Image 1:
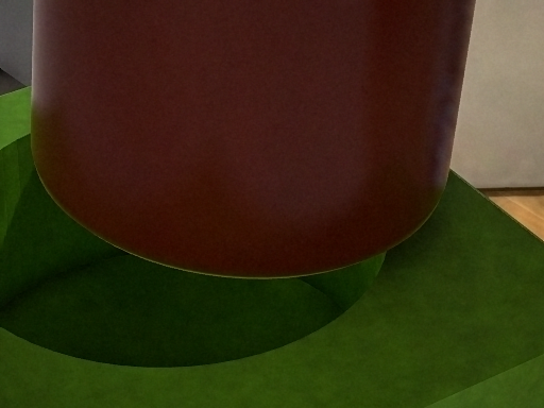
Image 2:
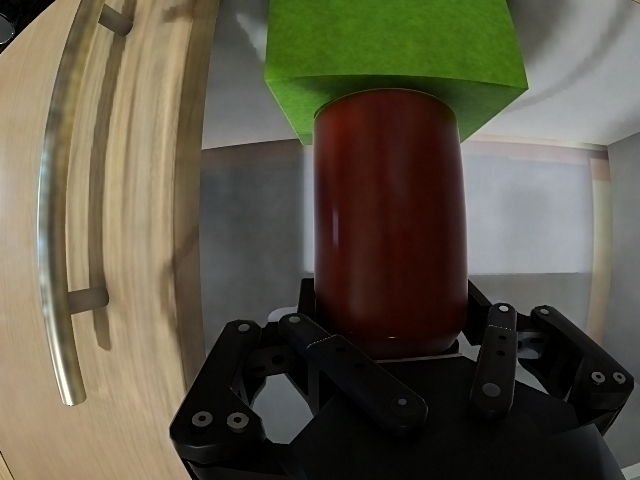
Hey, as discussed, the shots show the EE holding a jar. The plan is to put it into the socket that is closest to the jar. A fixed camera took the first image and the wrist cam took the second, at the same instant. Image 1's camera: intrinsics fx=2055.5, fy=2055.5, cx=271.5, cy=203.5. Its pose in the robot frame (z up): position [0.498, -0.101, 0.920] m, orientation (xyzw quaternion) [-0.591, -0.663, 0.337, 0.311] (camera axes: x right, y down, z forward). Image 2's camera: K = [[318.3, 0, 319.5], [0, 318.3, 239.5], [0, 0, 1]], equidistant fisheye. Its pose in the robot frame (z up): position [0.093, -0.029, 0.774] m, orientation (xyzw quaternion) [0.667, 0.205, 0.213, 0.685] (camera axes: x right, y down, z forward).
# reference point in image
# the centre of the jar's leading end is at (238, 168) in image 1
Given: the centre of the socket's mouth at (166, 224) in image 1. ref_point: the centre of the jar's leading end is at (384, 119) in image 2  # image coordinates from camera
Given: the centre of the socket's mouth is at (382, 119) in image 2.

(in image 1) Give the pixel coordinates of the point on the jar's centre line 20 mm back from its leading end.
(247, 68)
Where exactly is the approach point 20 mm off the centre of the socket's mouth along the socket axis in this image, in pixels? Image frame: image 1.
(164, 126)
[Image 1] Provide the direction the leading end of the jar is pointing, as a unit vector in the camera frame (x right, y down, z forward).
[-0.08, 0.83, 0.55]
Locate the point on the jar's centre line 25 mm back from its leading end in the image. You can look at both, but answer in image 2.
(387, 166)
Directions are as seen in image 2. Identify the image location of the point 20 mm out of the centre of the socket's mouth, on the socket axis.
(384, 153)
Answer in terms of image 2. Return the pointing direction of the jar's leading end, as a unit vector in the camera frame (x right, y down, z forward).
[-0.01, -1.00, 0.05]
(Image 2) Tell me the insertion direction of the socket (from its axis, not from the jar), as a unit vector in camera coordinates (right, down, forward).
[0.00, -1.00, -0.03]
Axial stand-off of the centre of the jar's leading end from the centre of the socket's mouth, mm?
5.6 mm
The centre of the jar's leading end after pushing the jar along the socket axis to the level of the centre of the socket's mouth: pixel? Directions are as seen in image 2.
(384, 109)
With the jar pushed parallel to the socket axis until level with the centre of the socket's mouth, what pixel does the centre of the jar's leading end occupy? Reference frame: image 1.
(238, 194)
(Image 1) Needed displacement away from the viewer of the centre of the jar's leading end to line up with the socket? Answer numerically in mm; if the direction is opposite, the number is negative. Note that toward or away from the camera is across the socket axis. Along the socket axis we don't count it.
-8.7
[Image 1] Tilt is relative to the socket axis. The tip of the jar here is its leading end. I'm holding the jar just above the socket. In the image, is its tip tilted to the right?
No
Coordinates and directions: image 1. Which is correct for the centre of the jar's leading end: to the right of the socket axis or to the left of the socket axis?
Right
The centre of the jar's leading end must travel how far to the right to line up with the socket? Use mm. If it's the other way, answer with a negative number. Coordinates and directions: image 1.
-12.5
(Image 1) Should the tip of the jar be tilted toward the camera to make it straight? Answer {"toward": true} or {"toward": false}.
{"toward": false}
